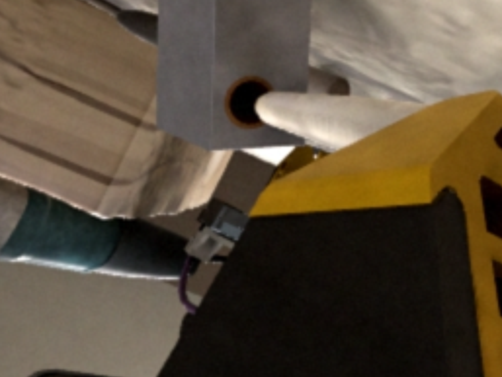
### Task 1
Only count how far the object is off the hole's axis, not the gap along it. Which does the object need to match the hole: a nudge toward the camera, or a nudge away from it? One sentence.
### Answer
It needs a nudge toward the camera.
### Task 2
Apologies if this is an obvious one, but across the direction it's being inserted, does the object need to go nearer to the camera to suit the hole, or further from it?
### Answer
nearer
